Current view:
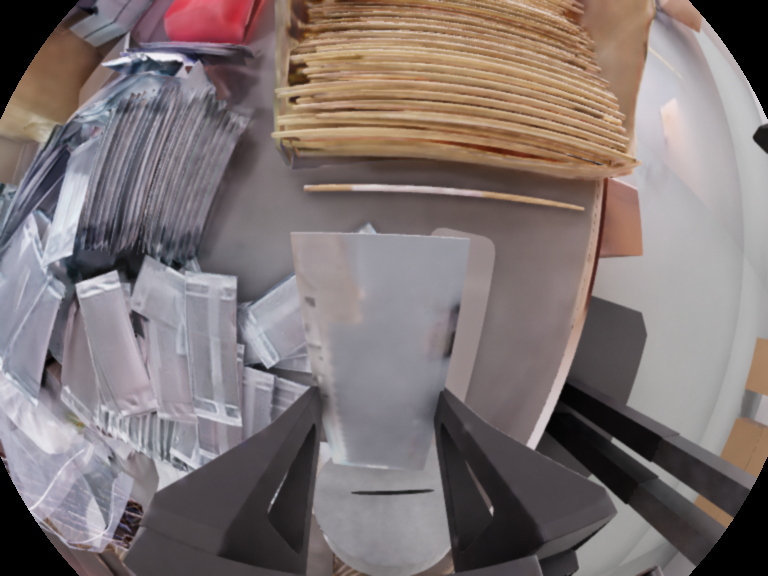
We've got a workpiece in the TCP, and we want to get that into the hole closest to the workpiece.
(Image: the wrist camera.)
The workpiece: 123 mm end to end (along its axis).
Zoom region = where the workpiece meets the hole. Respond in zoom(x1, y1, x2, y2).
zoom(220, 100, 640, 520)
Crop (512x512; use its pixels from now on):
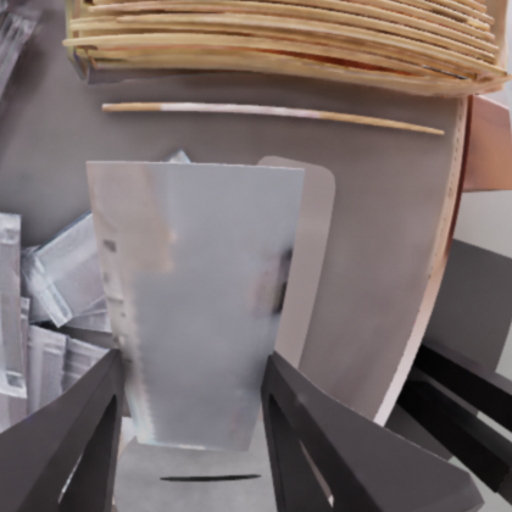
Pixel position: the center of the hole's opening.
[210, 478]
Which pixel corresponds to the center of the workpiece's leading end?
[192, 448]
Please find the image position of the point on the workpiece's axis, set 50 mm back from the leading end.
[192, 382]
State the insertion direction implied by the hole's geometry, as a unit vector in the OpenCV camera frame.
[-0.01, 0.93, 0.37]
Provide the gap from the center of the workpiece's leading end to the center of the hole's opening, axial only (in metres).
0.0261 m
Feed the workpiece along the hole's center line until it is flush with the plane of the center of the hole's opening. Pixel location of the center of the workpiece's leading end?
[192, 474]
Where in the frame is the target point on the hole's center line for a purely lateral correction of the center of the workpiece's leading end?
[213, 452]
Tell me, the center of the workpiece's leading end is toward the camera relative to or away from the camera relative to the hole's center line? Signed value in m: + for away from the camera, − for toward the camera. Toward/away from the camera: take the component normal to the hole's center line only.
0.0019
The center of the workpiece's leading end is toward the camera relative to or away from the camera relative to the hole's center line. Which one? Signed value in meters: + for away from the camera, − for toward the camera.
0.0019
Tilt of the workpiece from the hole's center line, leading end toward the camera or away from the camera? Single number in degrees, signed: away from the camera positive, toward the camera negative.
6.1
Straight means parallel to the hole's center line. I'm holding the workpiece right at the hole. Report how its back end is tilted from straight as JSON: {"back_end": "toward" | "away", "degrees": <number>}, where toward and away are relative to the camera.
{"back_end": "toward", "degrees": 6.1}
